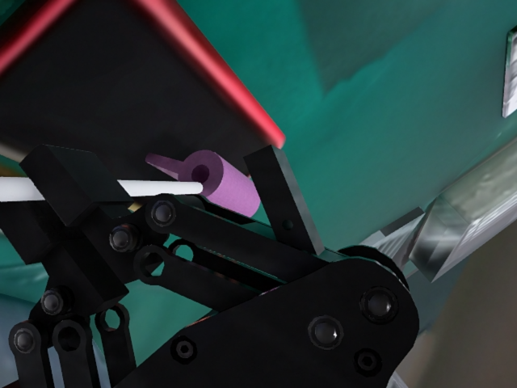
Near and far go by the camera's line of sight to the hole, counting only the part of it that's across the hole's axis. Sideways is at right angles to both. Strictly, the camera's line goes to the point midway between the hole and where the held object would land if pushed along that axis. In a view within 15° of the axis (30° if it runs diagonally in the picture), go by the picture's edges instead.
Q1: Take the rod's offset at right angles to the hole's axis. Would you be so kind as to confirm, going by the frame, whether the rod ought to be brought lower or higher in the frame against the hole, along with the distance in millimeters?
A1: Higher, 5.4 mm
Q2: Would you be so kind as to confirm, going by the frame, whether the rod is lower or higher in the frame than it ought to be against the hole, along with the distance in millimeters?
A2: Lower, 5.4 mm
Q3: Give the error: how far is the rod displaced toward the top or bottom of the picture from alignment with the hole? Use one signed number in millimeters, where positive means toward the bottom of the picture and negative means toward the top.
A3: +5.4 mm
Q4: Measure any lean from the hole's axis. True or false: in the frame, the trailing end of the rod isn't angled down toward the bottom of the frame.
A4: False
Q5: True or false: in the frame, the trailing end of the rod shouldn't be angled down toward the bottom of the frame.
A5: True
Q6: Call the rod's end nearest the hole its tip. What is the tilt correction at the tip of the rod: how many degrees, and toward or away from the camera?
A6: 17.6° toward the camera
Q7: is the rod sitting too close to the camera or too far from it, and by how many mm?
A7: too close to the camera, 3.7 mm
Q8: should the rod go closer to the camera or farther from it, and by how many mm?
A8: farther from the camera, 3.7 mm
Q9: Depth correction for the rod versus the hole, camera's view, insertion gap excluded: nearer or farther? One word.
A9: farther
